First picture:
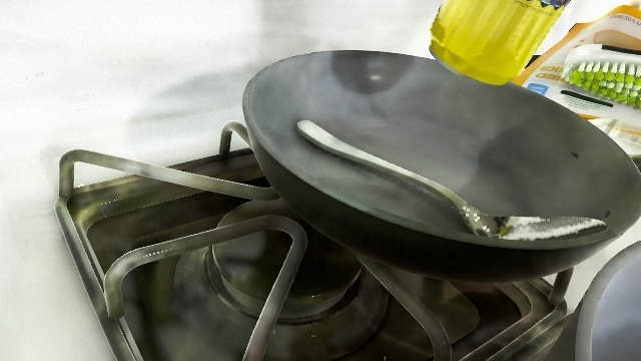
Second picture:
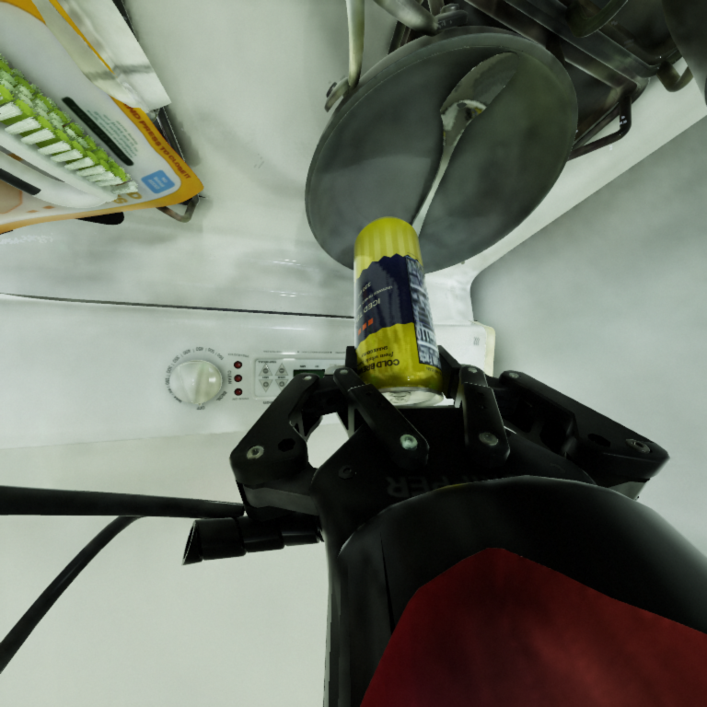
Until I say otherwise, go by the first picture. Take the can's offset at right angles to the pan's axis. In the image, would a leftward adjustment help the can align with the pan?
Yes
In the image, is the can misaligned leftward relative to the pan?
No
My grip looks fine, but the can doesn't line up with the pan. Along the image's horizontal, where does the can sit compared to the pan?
To the right of it.
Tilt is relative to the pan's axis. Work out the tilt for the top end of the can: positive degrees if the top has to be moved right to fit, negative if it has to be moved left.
-13°
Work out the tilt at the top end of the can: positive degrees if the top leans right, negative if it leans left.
+13°
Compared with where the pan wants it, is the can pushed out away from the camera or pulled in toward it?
Pushed out
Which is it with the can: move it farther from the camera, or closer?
Move it closer to the camera, 33.6 mm.
